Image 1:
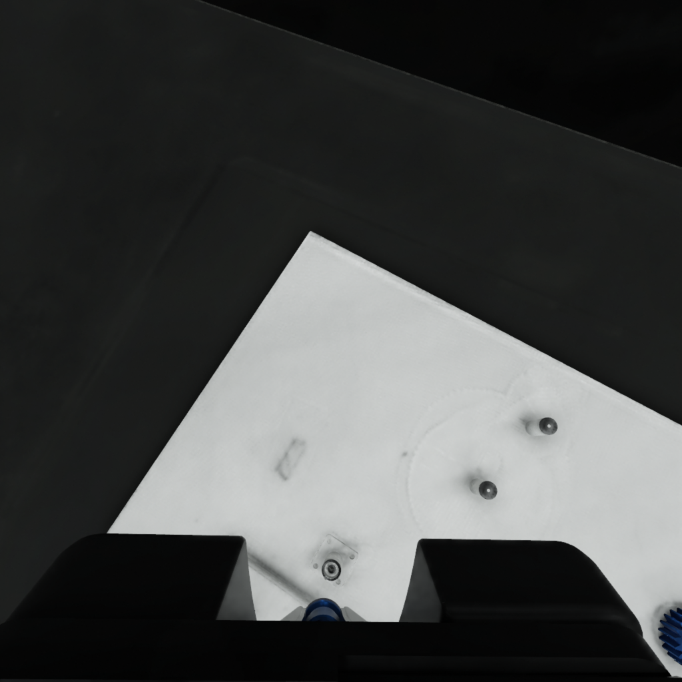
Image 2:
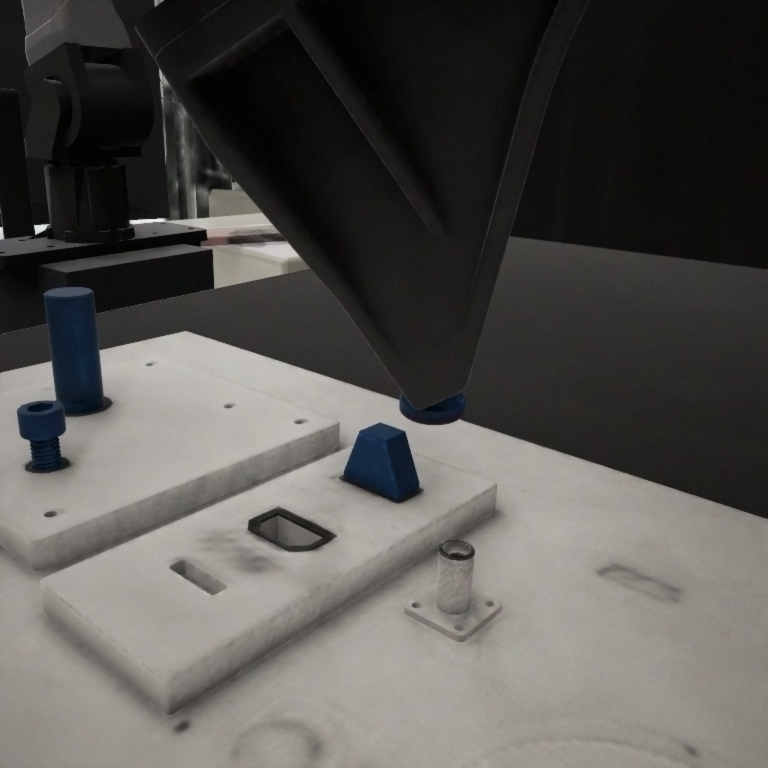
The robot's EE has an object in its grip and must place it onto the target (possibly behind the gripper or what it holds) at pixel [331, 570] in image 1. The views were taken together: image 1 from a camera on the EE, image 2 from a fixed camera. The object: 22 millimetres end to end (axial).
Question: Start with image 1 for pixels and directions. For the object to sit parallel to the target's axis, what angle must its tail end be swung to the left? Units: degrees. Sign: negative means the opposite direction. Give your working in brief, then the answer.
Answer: Leading end at [322, 620]
10 mm back along its center line: [322, 632]
If it were straight, that would be at [319, 632]
The difference has a component of 2.8 px to the right
At about 3.11 px/mm, that's 2.8 / 3.11 = 0.9 mm
Its tail end leans asin(0.9 / 10) = 5° that way, so its leading end points to the left
=> 5
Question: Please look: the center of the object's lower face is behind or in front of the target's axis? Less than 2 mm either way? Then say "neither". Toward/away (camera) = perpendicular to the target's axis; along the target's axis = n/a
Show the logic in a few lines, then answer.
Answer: Image 1: leading end at [322, 620], target at [331, 570]
Image 2: leading end at [432, 410], target at [457, 548]
Let g be the gap along the axis, d the offset away from image 1's camera, and s the offset to the right in image 1
s ≈ 1.8 mm
In image 1 it looks 15.5 mm out along the axis: 0.26 g + 0.97 d - 0.02 s = 15.5
In image 2 it looks 29.1 mm out along the axis: 0.86 g + 0.16 d - 0.49 s = 29.1
Solving: g = 33.6 mm, d = 7.0 mm
=> behind
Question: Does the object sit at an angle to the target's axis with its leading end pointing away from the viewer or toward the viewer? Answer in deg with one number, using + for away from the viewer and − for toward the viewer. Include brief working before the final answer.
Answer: If it were straight, the object would be seen about 20° from end-on
It's seen about 19° from end-on
Its tail end leans 20 - 19 = 1° toward the viewer, so its leading end points away from the viewer
=> 1
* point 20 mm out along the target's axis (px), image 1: [327, 584]
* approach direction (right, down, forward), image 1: [0.06, 0.25, 0.97]
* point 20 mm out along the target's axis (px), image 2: [462, 470]
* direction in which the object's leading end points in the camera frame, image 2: [-0.02, 0.91, 0.42]
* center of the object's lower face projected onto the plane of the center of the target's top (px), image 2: [425, 544]
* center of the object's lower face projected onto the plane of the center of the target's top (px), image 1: [330, 589]
